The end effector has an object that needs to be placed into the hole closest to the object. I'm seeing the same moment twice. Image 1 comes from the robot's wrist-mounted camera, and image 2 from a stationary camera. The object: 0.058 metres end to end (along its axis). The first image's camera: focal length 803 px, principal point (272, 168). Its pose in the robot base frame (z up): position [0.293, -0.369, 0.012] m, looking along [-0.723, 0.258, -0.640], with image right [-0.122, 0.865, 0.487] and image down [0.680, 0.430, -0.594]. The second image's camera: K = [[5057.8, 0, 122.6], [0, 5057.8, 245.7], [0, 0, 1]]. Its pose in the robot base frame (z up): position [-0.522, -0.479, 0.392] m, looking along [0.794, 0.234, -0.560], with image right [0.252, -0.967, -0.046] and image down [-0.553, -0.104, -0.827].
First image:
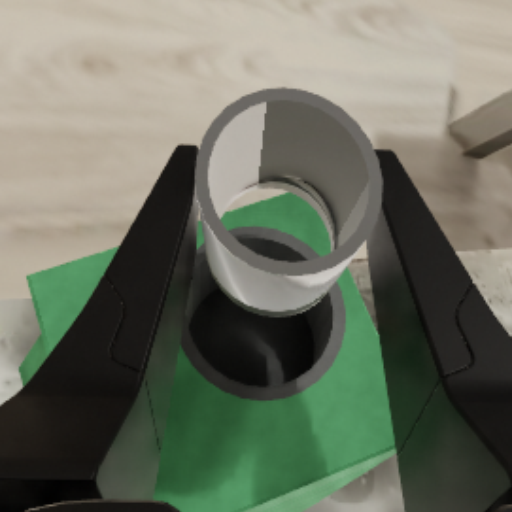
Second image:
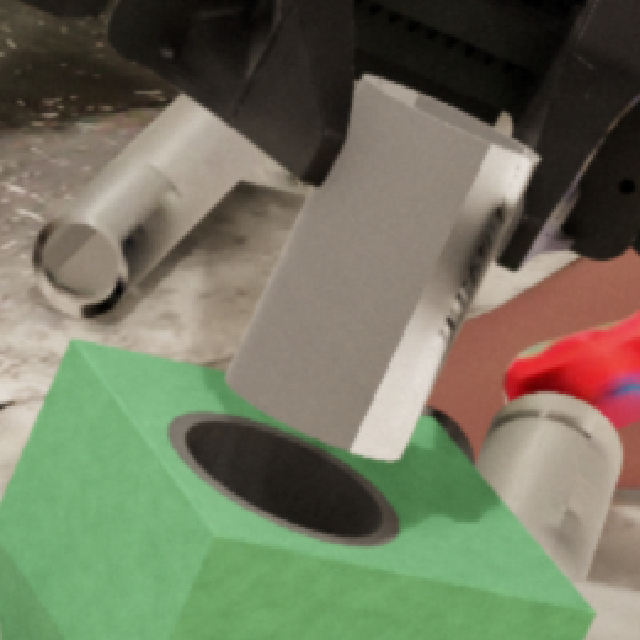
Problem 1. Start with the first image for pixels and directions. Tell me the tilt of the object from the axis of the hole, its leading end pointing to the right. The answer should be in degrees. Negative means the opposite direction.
0

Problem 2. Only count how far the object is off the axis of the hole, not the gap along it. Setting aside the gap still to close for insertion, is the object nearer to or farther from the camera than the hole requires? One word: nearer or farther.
farther

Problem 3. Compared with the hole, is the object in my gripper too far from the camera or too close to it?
It's too far from the camera.

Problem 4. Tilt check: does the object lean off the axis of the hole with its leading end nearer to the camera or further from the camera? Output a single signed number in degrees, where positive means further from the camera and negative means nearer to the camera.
10

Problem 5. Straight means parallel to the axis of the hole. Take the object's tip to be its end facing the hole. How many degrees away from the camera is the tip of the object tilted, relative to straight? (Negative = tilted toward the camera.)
10°

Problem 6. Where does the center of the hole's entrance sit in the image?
(259, 309)

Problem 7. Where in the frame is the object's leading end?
(272, 246)

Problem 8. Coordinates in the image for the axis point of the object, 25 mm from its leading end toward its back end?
(278, 222)

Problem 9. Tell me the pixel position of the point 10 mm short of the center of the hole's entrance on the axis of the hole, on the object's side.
(262, 297)

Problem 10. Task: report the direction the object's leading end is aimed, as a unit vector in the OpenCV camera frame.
[-0.05, 0.30, 0.95]

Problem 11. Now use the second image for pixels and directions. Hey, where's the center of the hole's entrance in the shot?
(284, 478)

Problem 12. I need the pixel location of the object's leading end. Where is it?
(312, 419)

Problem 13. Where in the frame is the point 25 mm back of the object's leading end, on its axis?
(372, 289)

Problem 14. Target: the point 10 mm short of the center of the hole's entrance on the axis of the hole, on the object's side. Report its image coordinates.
(307, 429)

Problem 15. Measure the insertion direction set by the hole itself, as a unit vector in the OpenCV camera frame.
[-0.38, 0.87, 0.32]

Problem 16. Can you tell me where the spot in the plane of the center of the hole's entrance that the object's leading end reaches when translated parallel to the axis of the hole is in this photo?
(276, 498)

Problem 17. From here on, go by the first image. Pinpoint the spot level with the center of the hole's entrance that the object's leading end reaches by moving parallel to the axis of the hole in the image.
(267, 268)
